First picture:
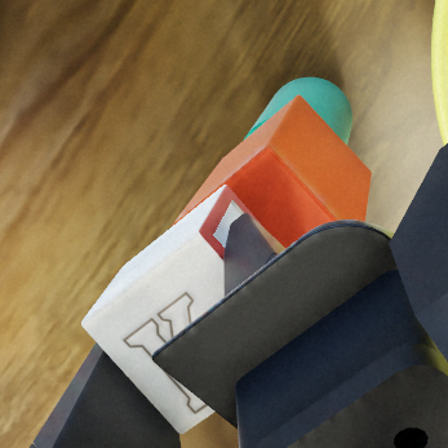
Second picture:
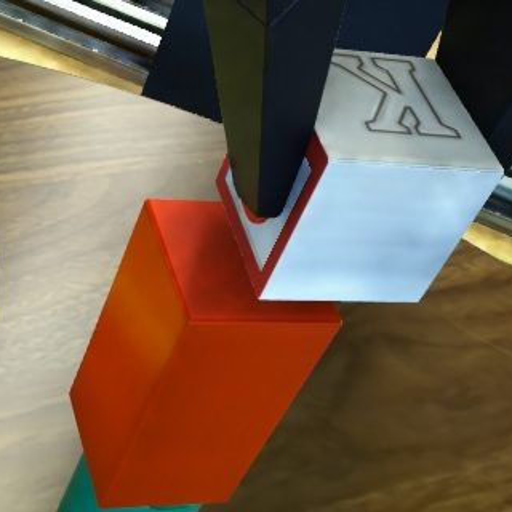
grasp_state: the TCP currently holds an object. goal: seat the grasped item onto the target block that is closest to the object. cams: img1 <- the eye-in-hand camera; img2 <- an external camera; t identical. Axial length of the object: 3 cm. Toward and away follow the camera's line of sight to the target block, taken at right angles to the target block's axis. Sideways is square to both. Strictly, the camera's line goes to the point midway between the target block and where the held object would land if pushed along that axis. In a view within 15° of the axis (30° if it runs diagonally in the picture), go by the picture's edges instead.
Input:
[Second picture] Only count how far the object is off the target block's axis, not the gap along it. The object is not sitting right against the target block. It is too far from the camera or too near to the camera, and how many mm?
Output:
Too far from the camera, by 6.2 mm.

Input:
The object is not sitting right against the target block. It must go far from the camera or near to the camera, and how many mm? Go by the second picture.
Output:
Near to the camera, by 6.2 mm.

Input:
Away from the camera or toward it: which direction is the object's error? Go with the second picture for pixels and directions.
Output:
Away from the camera.

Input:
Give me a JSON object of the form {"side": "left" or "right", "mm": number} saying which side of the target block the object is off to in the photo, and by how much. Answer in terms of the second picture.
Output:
{"side": "right", "mm": 9.2}

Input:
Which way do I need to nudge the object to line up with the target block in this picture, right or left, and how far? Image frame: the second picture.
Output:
Left, 9.2 mm

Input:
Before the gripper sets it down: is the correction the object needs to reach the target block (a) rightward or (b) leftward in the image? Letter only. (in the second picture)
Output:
b
